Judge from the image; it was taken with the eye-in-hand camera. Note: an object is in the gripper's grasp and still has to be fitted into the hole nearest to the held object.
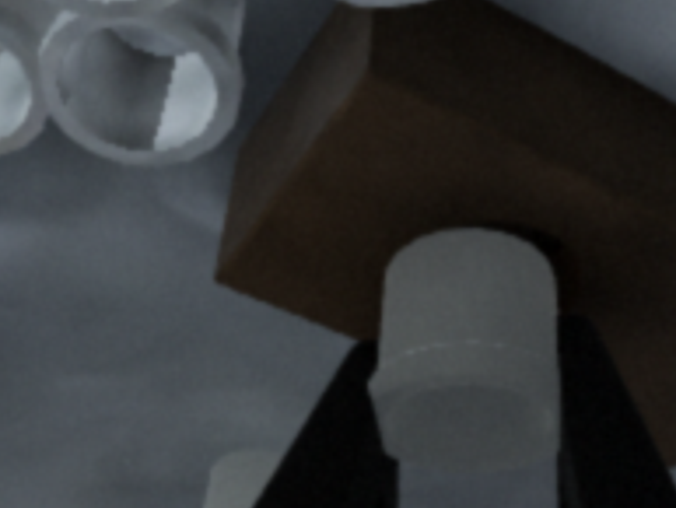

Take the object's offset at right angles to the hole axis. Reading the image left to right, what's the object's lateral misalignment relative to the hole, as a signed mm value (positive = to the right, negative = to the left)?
-3 mm
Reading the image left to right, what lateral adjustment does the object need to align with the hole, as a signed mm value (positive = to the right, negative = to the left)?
+3 mm
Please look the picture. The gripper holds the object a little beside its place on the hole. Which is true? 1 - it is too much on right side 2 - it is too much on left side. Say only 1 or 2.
2
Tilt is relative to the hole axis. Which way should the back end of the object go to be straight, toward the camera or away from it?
Toward the camera, by 7.3°.
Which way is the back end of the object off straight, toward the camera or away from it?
Away from the camera, by 7.3°.
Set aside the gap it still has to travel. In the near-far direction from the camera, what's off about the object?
It's too near the camera.
